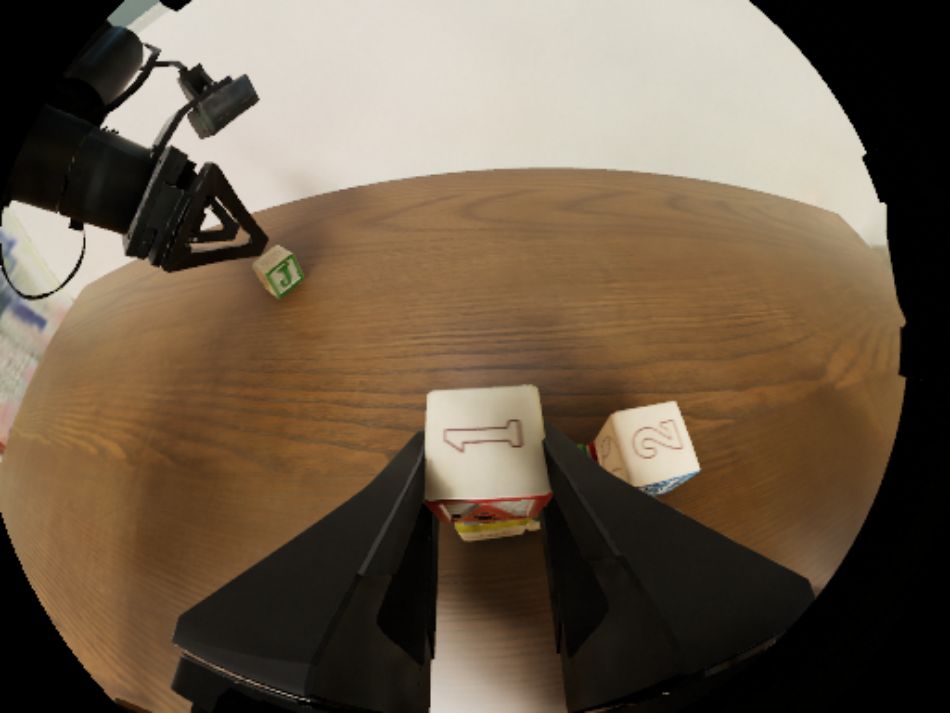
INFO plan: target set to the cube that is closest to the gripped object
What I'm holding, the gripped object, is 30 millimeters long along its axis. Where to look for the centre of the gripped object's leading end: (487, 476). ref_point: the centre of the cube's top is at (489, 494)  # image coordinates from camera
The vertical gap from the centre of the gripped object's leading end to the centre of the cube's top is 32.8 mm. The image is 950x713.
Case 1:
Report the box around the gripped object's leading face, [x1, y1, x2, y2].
[441, 431, 537, 523]
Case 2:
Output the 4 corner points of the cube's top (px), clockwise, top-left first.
(449, 464), (520, 455), (532, 525), (455, 535)
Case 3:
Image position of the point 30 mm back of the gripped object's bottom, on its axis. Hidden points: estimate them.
(485, 439)
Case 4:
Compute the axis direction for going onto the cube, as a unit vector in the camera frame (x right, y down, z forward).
[0.05, 0.59, 0.80]
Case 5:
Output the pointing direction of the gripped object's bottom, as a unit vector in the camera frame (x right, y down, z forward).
[0.05, 0.61, 0.79]
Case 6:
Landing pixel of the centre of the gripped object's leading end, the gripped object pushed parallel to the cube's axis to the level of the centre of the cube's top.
(488, 498)
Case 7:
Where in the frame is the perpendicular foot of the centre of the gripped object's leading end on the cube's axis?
(487, 471)
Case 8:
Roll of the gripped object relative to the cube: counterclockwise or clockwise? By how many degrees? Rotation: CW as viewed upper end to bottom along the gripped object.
Clockwise, 4°
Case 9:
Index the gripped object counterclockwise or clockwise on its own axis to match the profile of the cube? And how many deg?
Counterclockwise, 4°
